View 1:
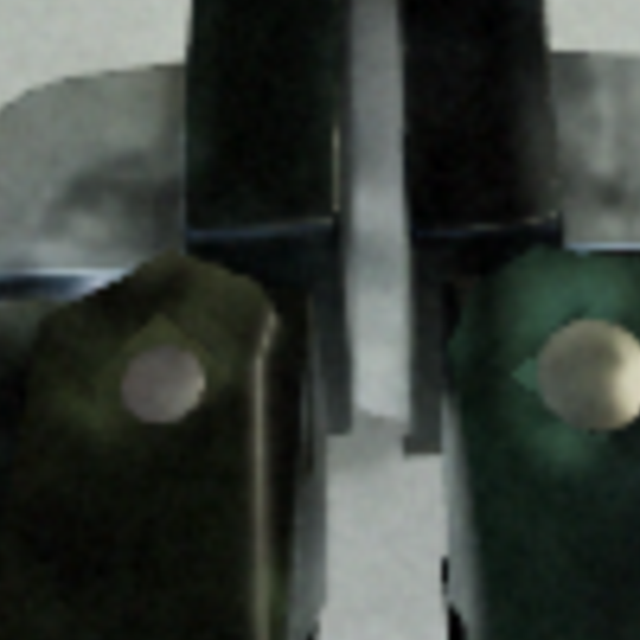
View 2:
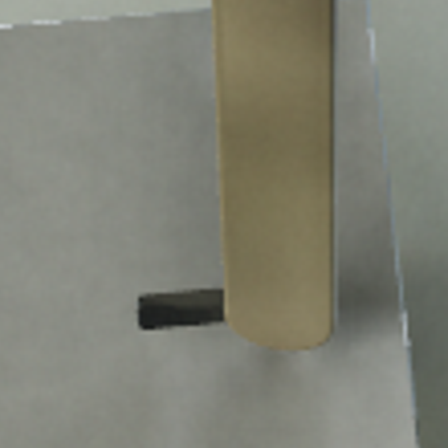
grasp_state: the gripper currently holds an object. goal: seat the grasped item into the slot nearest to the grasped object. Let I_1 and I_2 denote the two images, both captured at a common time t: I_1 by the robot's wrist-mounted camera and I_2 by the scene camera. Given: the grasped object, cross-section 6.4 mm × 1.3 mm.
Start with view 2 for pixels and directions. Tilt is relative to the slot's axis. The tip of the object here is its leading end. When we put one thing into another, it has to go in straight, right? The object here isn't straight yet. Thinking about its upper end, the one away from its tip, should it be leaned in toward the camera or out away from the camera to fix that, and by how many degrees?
In toward the camera, 10.8 degrees.
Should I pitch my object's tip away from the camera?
Yes.
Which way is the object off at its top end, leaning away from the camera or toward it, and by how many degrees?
Away from the camera, 10.8°
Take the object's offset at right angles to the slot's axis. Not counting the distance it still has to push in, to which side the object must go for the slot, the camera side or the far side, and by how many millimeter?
To the far side, 2.5 mm.
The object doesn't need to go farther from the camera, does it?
Yes, it does.
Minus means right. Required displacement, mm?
4.7 mm
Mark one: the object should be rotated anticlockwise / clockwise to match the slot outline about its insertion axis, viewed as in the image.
anticlockwise
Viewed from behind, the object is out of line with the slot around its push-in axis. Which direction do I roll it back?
Counterclockwise
